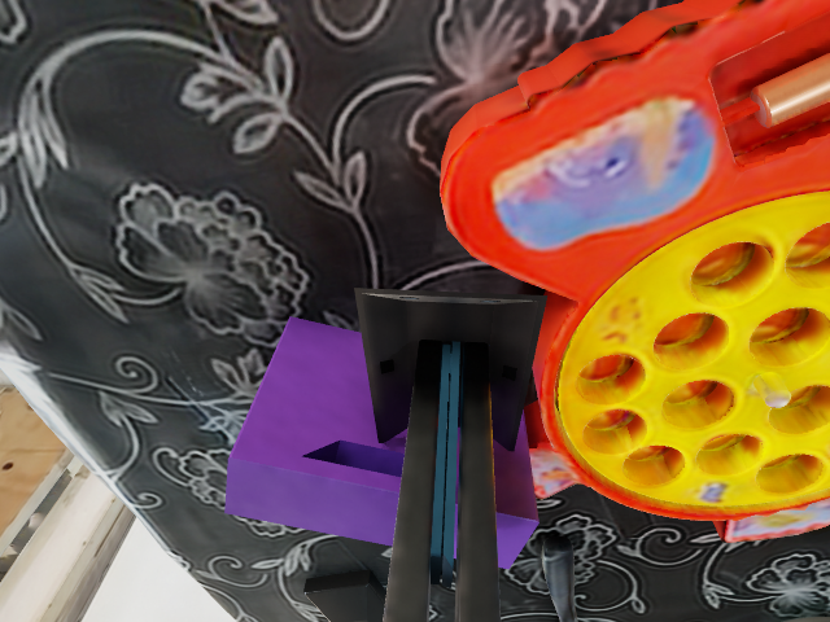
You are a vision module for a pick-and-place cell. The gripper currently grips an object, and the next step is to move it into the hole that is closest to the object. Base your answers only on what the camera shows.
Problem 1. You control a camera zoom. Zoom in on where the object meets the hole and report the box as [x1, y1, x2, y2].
[290, 100, 700, 510]
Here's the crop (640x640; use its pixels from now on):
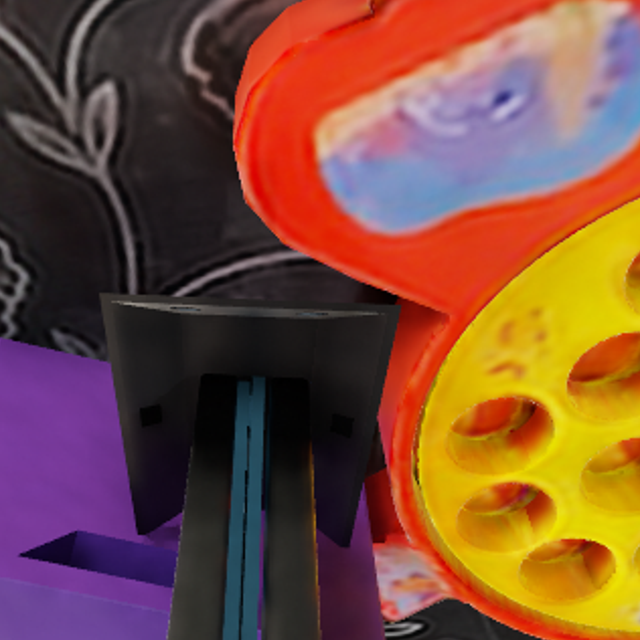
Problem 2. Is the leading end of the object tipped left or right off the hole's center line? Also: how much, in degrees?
12° right
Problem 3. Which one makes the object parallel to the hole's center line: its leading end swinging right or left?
Left
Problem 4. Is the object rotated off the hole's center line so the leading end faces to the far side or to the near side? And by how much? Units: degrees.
15° to the far side
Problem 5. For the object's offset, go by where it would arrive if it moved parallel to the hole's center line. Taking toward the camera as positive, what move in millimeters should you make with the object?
12.8 mm
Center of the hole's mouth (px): [129, 559]
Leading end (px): [243, 522]
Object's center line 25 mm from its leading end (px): [245, 450]
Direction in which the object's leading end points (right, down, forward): [0.03, 0.68, 0.73]
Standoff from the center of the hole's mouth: 6.8 mm
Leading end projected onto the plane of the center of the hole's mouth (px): [234, 545]
